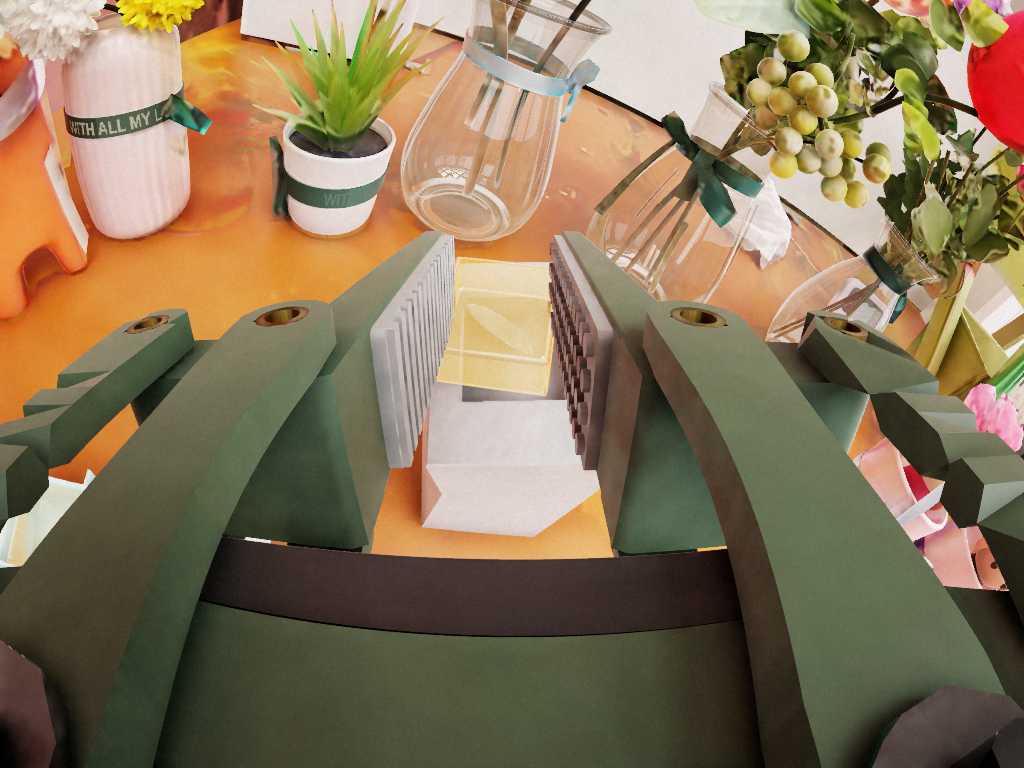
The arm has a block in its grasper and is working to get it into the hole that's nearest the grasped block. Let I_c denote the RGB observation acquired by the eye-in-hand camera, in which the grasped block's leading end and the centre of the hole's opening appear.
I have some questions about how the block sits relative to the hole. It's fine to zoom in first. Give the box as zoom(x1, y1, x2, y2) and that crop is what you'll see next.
zoom(310, 180, 620, 490)
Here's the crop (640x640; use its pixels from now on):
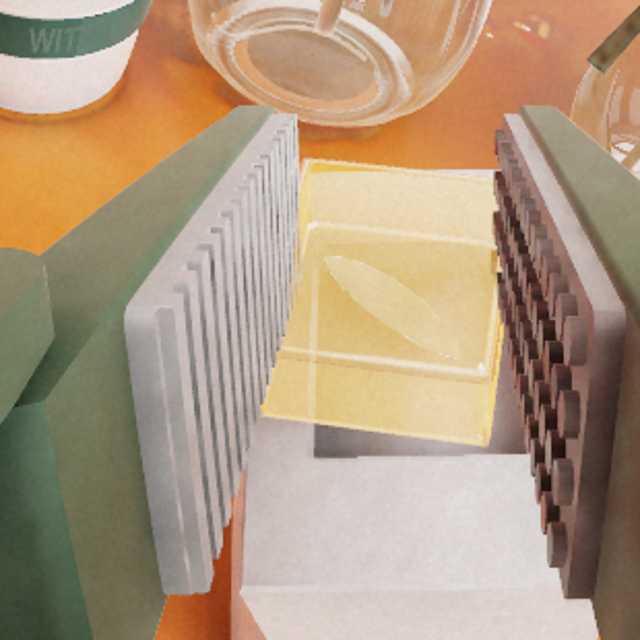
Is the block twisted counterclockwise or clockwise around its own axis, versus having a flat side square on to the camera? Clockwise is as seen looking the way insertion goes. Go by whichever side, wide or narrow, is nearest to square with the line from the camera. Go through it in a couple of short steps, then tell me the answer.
Across its leading end, its midline runs from (284, 314) to (502, 341)
Square to the camera, that would run from (281, 331) to (502, 324)
So it's rolled about 11° clockwise
Answer: clockwise
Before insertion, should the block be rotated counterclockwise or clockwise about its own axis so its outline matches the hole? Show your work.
Across its leading end, its midline runs from (284, 314) to (502, 341)
Matched to the hole, that would run from (281, 330) to (502, 325)
So it's rolled about 10° clockwise
Answer: counterclockwise
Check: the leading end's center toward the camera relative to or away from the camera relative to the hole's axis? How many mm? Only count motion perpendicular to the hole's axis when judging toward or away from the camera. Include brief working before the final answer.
Leading end at (392, 327), hole at (425, 342)
Gap along the axis ≈ 1.3 mm
Pushed straight in, it lands at (392, 332)
Its miss has a component of 9.7 px away from the camera
Scale that way ≈ 6.43 px/mm
Offset = 9.7 / 6.43 = 1.5 mm
Answer: away, 1.5 mm
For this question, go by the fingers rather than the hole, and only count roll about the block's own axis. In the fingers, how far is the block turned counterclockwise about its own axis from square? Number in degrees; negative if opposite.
-8
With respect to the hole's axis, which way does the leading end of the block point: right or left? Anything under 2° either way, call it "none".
none
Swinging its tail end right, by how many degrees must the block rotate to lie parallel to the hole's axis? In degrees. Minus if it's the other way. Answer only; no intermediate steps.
0
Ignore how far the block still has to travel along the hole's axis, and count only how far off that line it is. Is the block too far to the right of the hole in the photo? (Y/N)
N
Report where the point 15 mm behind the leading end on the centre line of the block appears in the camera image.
(389, 260)
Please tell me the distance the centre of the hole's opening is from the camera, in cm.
13.1 cm
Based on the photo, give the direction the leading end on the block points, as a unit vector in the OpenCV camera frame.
[0.00, 0.45, 0.89]
